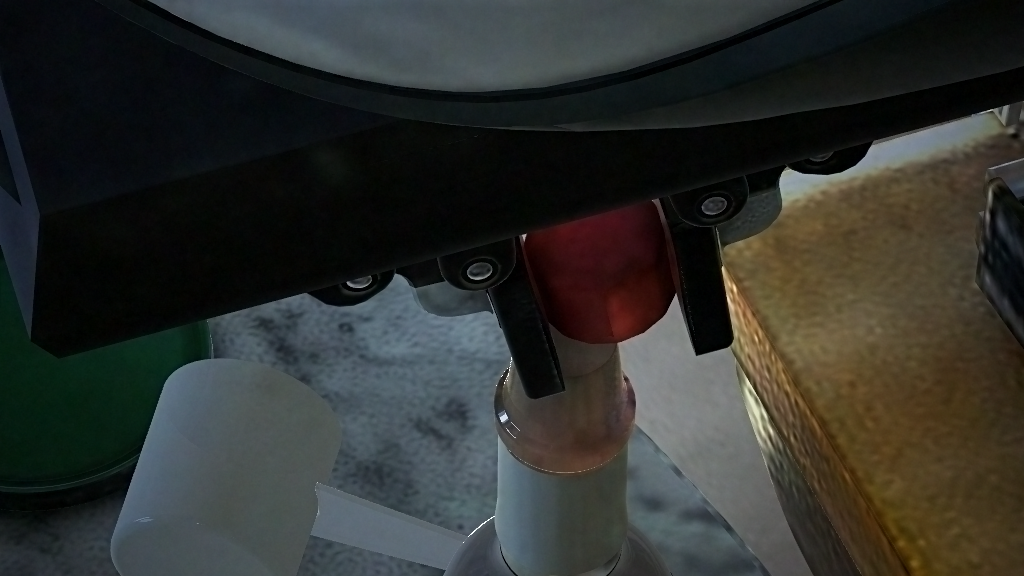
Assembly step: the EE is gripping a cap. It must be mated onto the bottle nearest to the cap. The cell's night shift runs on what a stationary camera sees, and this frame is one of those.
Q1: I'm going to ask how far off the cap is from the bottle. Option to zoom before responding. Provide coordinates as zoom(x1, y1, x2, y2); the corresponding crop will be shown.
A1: zoom(440, 200, 740, 500)
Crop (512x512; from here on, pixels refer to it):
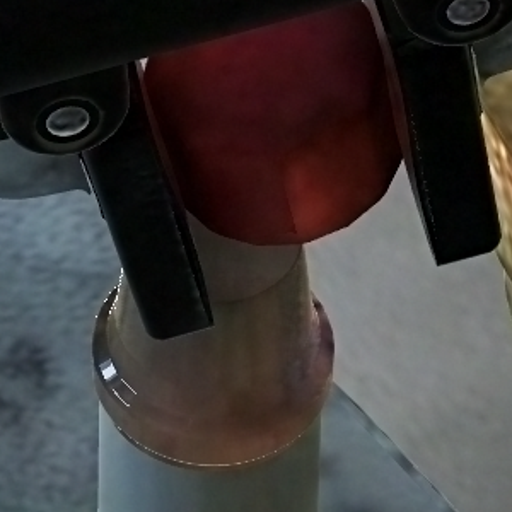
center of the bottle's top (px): (216, 234)
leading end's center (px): (285, 146)
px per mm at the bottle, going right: 9.6
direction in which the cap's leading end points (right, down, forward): [0.18, 0.59, 0.79]
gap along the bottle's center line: 18.0 mm
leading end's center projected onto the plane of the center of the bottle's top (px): (279, 259)
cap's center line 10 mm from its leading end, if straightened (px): (289, 79)
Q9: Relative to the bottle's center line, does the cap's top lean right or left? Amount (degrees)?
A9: 11 degrees left
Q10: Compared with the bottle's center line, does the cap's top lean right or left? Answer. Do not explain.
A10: left
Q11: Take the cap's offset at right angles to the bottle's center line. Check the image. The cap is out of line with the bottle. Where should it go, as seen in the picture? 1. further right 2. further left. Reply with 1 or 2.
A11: 2
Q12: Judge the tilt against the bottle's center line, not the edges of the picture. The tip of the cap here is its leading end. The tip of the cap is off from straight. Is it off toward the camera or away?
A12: away
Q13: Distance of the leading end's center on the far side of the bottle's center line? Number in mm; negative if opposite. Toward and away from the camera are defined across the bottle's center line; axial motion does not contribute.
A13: -3.0
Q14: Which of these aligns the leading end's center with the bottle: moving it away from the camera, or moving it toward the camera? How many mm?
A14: 3.0 mm away
